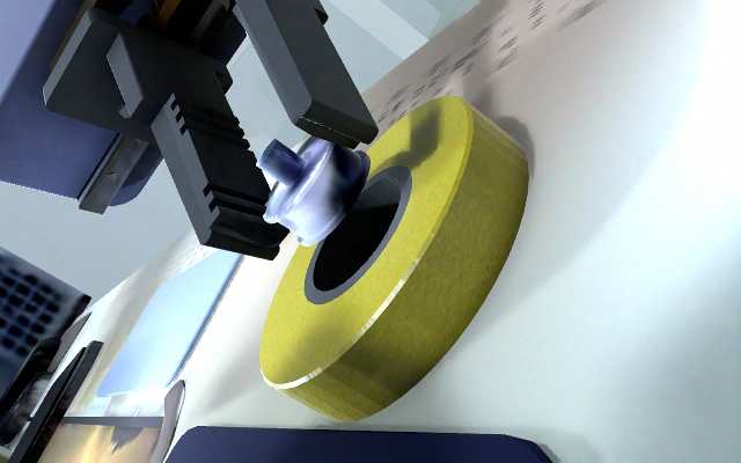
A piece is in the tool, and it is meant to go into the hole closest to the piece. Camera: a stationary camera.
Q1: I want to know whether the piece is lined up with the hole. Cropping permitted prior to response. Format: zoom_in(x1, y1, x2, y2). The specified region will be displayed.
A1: zoom_in(260, 120, 490, 350)
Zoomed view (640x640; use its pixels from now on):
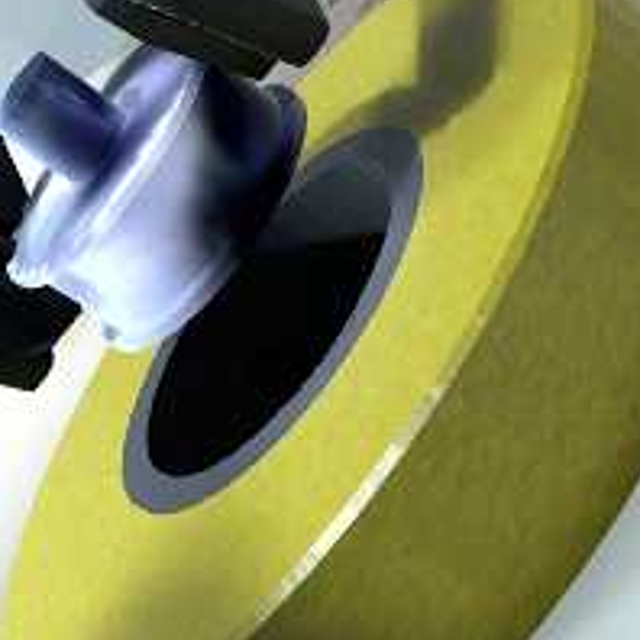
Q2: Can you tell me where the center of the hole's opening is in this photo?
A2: (262, 315)
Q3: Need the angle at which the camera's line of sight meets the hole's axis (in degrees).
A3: 72 deg
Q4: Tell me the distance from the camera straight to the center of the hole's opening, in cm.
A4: 14.0 cm
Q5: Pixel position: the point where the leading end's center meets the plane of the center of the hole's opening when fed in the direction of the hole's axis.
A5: (287, 276)
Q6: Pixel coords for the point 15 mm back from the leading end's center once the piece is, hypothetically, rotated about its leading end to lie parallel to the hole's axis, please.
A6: (22, 95)
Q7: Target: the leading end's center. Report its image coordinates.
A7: (205, 220)
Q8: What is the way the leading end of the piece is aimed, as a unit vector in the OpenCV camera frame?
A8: [0.78, 0.52, 0.34]
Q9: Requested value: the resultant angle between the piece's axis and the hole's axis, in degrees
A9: 1 deg
